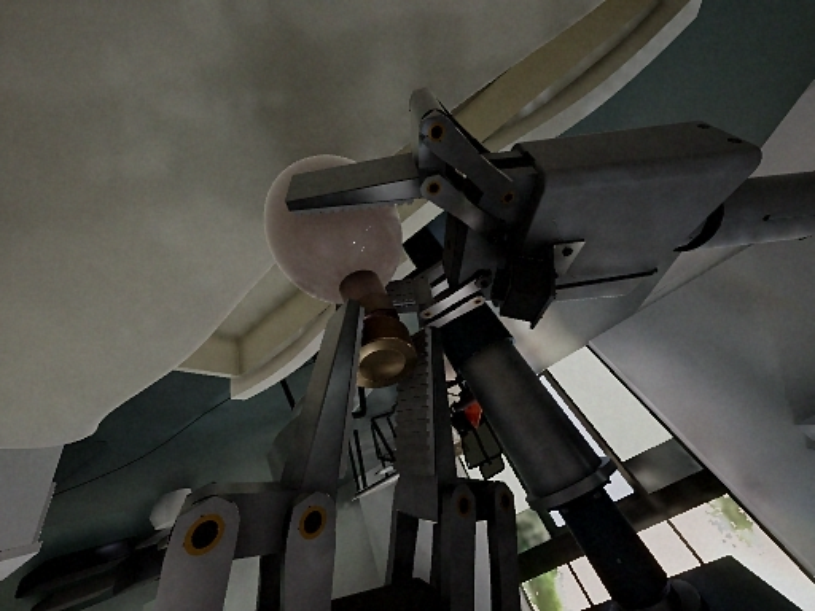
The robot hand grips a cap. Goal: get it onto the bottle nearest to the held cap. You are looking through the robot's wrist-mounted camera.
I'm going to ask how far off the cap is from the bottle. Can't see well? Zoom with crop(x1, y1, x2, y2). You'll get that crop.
crop(280, 250, 440, 410)
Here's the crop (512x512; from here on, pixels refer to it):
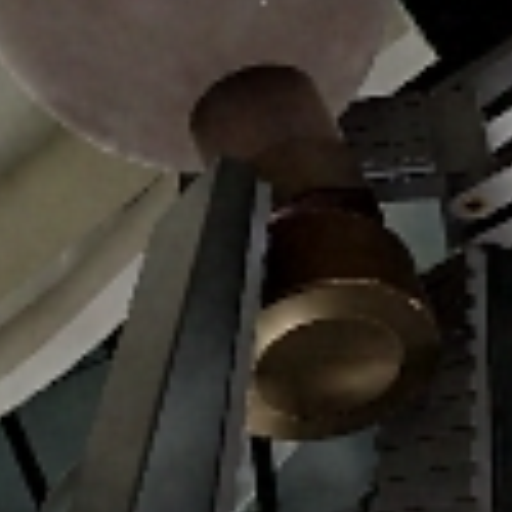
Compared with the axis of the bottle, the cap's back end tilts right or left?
Left
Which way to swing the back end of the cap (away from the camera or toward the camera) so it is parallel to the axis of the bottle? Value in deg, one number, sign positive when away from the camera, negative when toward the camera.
17
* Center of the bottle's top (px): [311, 238]
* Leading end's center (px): [312, 290]
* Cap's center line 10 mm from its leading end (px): [323, 343]
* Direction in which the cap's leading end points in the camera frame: [-0.24, -0.58, 0.78]
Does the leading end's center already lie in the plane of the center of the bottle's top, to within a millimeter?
No
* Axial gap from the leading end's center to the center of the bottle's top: 9.3 mm
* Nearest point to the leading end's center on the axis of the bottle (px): [333, 289]
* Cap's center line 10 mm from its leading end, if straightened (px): [337, 351]
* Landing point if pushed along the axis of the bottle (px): [290, 239]
